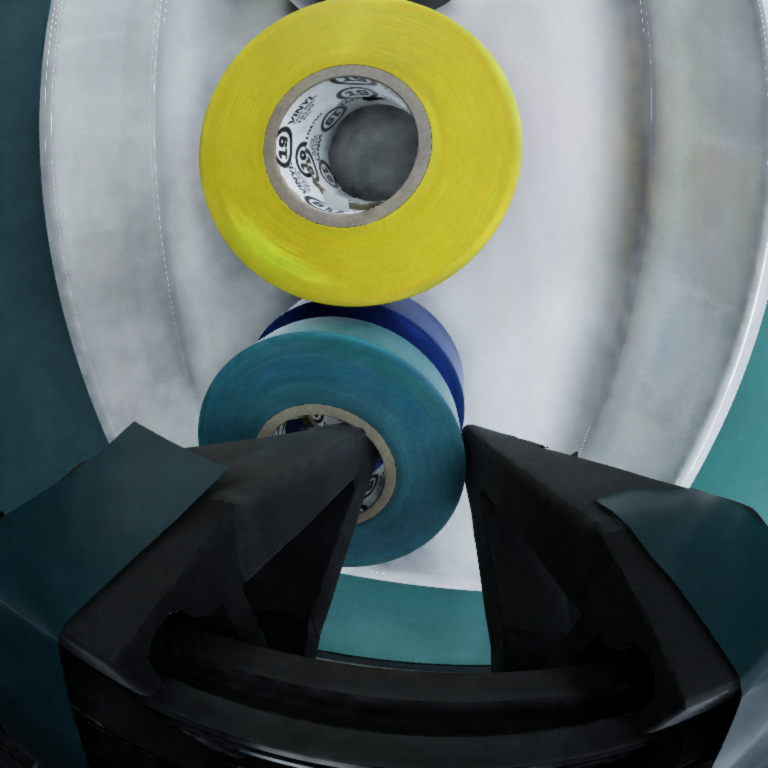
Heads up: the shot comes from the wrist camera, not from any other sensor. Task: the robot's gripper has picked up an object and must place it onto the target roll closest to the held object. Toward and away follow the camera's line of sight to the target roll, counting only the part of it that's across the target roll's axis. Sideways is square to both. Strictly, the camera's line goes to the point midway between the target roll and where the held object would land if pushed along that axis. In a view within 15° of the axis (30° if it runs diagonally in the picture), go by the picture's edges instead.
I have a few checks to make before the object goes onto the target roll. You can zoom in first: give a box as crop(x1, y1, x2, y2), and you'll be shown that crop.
crop(160, 220, 550, 610)
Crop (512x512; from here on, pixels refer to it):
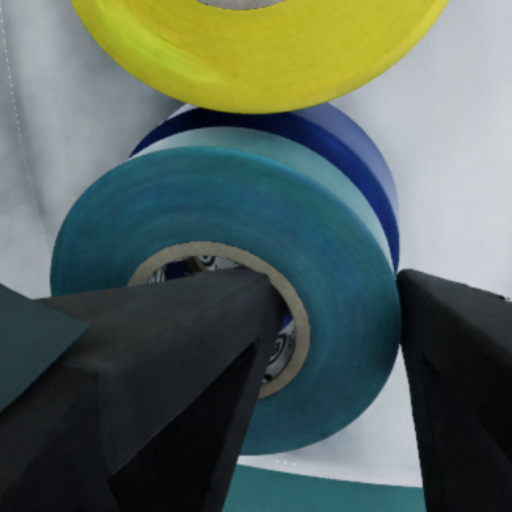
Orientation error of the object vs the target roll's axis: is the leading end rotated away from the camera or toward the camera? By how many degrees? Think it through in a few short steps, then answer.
If it were straight, the object would be seen about 41° from end-on
It's seen about 31° from end-on
Its back end leans 41 - 31 = 10° toward the camera, so its leading end points away from the camera
So: away, 10°
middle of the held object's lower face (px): (232, 285)
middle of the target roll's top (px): (247, 249)
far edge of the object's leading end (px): (183, 388)
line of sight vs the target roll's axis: 36°
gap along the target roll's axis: 15.0 mm
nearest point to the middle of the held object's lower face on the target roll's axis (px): (230, 284)
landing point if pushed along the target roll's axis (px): (248, 250)
